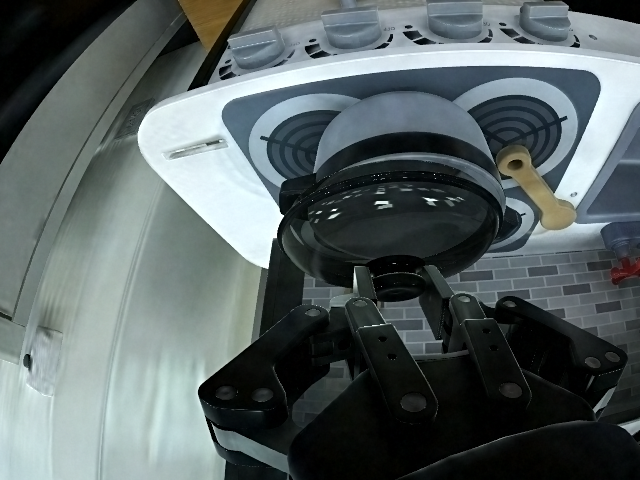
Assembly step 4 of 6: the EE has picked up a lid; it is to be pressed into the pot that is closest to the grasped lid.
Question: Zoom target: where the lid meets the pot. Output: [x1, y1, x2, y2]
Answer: [130, 0, 520, 390]
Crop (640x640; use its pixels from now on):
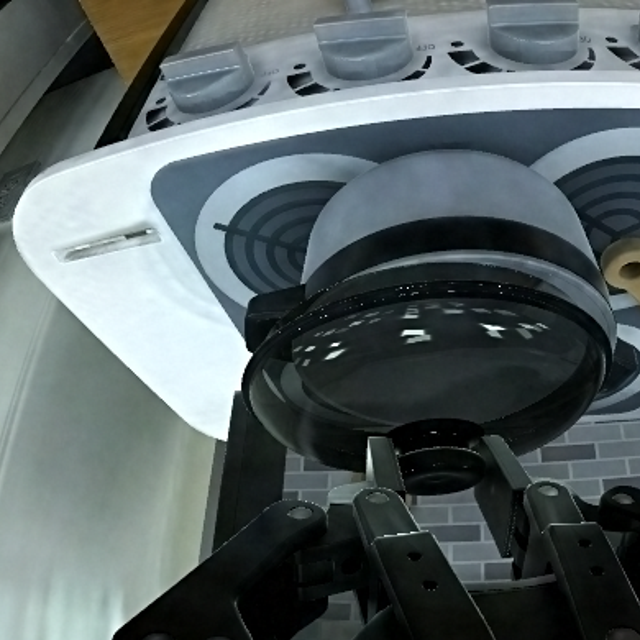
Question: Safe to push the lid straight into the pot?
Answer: Not yet. Swing the lid's rear end 3 degrees to the left, pivoting on its leading end. Shift the lid 10.5 mm to the right and 22.9 mm away from the viewer. Then push it straight in.
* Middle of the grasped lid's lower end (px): [426, 369]
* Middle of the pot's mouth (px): [456, 365]
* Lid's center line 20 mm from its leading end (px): [432, 425]
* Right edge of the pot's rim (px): [605, 358]
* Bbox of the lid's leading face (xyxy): [259, 260, 589, 433]
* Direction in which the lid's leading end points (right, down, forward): [0.01, -0.89, 0.45]
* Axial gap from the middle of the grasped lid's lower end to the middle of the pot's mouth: 14.2 mm
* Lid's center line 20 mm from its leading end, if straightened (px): [428, 425]
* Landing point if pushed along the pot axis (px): [425, 333]
